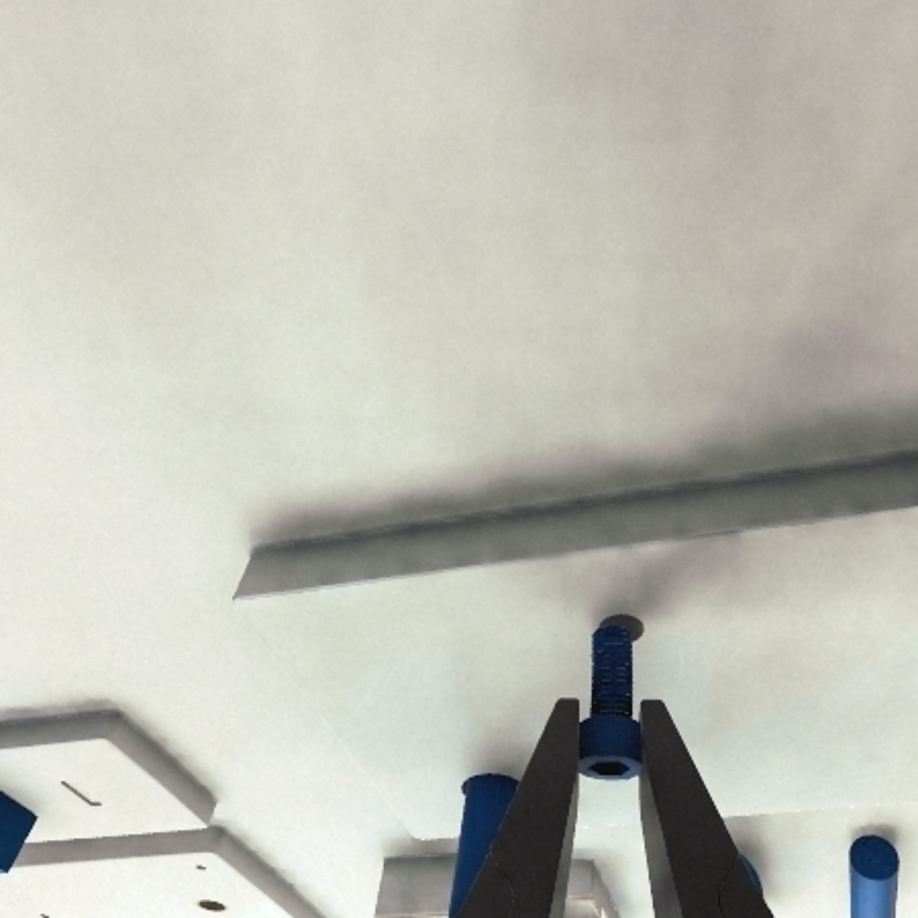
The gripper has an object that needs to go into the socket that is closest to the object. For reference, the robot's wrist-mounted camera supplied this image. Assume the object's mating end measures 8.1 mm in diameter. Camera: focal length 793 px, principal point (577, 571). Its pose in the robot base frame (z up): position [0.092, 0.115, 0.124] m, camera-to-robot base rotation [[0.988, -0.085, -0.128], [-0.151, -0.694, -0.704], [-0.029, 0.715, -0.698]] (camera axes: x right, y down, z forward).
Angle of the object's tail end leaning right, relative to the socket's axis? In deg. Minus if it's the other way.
-1

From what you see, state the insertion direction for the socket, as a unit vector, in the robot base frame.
[0.00, 0.00, -1.00]

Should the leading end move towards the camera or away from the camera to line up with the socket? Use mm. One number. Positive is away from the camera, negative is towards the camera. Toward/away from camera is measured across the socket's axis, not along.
0.4

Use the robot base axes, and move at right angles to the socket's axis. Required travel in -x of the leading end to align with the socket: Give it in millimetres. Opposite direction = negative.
-1.8

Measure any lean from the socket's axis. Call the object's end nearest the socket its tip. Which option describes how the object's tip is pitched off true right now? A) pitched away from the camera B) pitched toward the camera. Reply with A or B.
B

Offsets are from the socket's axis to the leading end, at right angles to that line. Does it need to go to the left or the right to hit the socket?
right

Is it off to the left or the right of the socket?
left
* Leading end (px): (612, 634)
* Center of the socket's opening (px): (621, 629)
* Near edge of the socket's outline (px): (621, 614)
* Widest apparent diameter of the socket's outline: 45 px
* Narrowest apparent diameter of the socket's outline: 29 px
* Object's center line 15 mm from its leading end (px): (610, 702)
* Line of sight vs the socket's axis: 50°
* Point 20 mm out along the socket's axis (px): (622, 713)
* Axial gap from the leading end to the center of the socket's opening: 1.5 mm
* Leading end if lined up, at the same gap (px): (621, 635)
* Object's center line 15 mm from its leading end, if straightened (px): (612, 695)
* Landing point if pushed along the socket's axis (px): (612, 628)
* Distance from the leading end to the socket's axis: 1.9 mm
